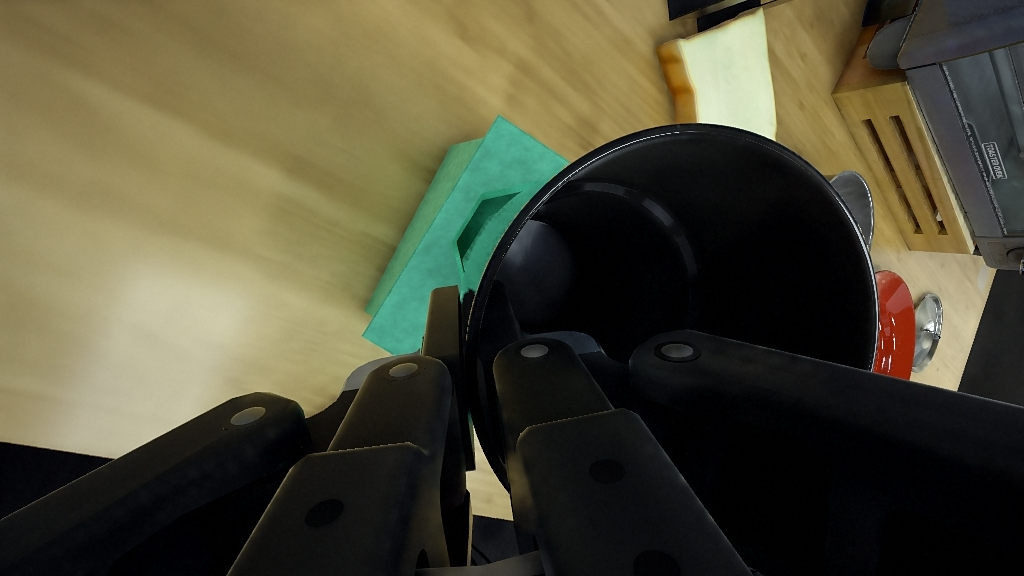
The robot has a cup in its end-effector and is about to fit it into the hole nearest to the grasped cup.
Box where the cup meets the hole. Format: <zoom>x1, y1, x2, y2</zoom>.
<zoom>320, 80, 650, 410</zoom>
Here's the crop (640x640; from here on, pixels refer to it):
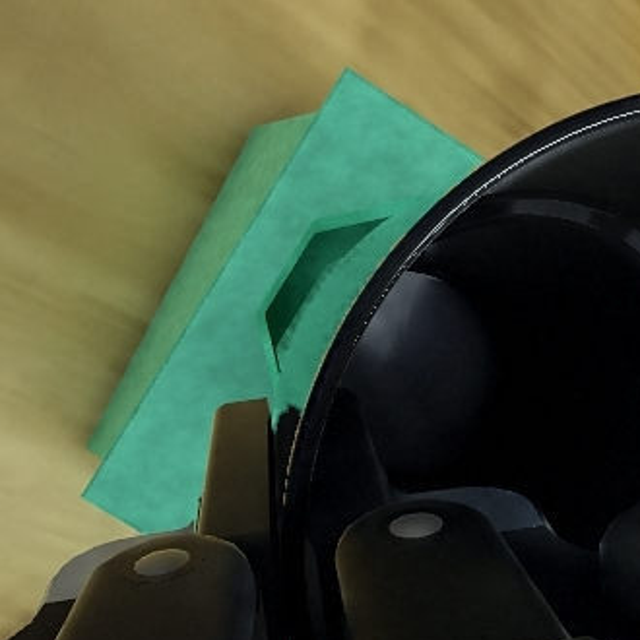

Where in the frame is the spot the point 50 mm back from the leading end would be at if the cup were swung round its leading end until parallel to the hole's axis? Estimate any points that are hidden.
[422, 383]

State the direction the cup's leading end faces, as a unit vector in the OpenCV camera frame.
[-0.19, -0.15, 0.97]

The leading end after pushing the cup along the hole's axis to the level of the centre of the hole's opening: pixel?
[395, 365]

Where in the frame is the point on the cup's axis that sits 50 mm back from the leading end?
[460, 400]

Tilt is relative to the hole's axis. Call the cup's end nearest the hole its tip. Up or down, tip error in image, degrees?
Up 3°

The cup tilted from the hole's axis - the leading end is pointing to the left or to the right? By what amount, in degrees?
left, 8°

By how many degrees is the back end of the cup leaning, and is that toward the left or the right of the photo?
8°, toward the right.

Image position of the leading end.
[397, 367]

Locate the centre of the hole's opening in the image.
[396, 337]

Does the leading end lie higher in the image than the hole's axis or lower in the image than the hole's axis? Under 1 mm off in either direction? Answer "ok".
lower

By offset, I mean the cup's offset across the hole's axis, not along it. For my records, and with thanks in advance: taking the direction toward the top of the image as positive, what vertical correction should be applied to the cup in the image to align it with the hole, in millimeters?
+6 mm

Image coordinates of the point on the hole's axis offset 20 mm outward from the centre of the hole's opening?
[404, 340]
